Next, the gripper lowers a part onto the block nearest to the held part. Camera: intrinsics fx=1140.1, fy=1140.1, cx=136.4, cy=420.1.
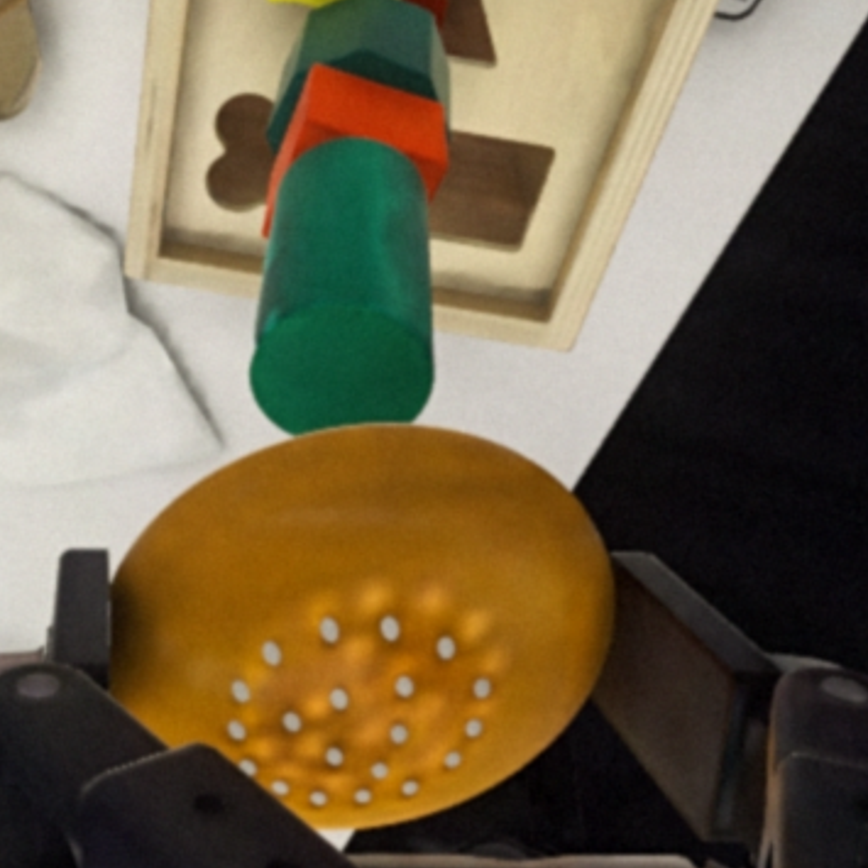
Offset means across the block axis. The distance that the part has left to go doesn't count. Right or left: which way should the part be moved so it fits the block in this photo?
left

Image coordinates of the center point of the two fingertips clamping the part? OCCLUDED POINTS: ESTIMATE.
(340, 592)

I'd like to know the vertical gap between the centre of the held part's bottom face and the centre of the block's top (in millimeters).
42.4 mm

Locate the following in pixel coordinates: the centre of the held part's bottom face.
(346, 621)

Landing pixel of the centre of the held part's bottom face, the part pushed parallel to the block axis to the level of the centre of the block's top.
(354, 432)

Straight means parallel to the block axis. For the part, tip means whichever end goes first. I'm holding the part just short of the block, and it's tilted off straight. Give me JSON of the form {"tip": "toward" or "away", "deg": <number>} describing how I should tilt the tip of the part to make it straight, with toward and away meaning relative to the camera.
{"tip": "toward", "deg": 3}

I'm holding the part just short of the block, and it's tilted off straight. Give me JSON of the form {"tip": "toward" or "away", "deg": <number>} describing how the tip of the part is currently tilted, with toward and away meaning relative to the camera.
{"tip": "away", "deg": 3}

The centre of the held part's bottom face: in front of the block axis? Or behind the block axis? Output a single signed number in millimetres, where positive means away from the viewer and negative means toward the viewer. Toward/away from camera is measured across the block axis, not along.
10.7

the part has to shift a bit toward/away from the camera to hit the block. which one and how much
toward, 10.7 mm

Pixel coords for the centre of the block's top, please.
(340, 381)

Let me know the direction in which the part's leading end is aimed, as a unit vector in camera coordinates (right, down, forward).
[-0.07, -0.58, 0.81]

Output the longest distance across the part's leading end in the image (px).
503 px

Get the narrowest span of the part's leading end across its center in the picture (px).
350 px

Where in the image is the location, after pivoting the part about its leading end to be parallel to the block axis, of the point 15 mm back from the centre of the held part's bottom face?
(342, 708)
